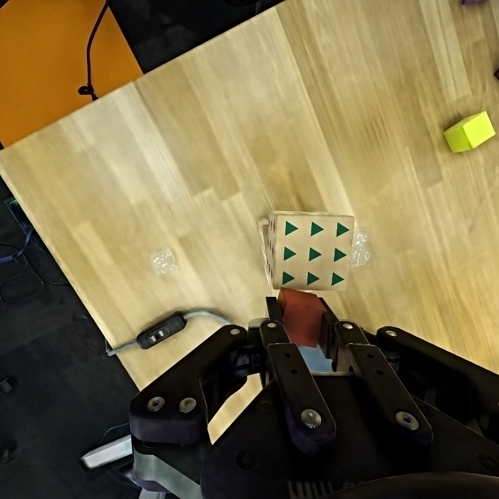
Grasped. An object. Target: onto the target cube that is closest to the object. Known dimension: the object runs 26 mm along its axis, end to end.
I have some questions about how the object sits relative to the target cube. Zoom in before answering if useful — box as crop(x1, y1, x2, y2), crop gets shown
crop(150, 220, 410, 480)
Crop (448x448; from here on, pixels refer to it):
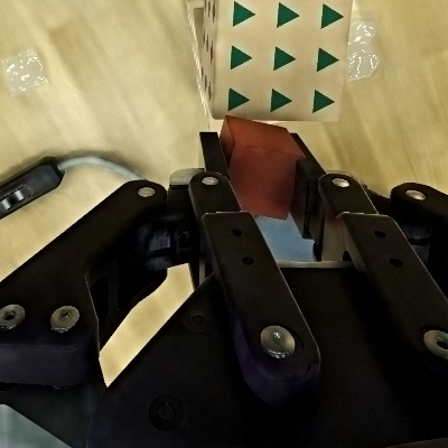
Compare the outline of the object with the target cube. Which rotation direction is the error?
Clockwise
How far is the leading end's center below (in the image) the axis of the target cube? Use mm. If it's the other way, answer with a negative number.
35.5
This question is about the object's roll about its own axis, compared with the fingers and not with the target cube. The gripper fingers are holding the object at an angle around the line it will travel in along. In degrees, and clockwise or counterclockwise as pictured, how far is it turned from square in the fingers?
12 degrees, clockwise
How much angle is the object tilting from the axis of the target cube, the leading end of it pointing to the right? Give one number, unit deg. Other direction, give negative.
1
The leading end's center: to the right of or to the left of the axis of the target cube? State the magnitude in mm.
left, 13.7 mm
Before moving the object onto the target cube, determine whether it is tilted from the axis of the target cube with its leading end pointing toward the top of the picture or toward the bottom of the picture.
up
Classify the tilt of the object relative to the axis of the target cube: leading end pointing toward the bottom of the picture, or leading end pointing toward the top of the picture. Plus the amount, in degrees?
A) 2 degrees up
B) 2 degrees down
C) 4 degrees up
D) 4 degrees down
A
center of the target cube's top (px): (281, 59)
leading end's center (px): (247, 149)
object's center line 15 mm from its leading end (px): (255, 167)
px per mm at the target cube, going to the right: 2.5
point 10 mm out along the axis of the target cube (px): (288, 64)
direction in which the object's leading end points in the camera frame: [0.00, -0.23, 0.97]
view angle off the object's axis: 28 degrees
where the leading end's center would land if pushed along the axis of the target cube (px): (244, 142)
